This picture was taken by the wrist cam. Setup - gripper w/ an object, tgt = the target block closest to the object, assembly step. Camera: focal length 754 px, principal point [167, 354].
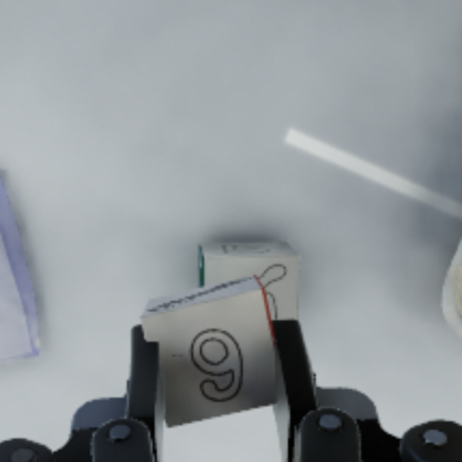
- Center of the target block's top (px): [250, 301]
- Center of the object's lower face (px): [212, 337]
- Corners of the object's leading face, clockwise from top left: [146, 299], [255, 274], [277, 374], [170, 397]
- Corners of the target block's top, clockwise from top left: [201, 256], [300, 254], [298, 344], [202, 346]
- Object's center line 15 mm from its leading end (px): [214, 347]
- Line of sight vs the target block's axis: 14°
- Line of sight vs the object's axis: 10°
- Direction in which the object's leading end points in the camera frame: [0.03, -0.20, 0.98]
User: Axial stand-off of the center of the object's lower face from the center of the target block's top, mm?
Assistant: Hard to tell when looking along the axis: roughly 17 to 43 mm. A look from the side would settle it.
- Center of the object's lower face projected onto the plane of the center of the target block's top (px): [207, 307]
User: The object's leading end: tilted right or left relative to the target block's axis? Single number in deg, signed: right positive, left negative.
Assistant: 1
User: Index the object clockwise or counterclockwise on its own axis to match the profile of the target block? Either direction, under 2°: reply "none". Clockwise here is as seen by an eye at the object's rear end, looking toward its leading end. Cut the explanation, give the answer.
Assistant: Clockwise
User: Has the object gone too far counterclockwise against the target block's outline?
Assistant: Yes
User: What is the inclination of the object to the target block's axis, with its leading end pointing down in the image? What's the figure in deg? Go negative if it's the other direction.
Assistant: 6
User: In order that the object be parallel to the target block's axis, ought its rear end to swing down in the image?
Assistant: Yes
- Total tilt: 6°
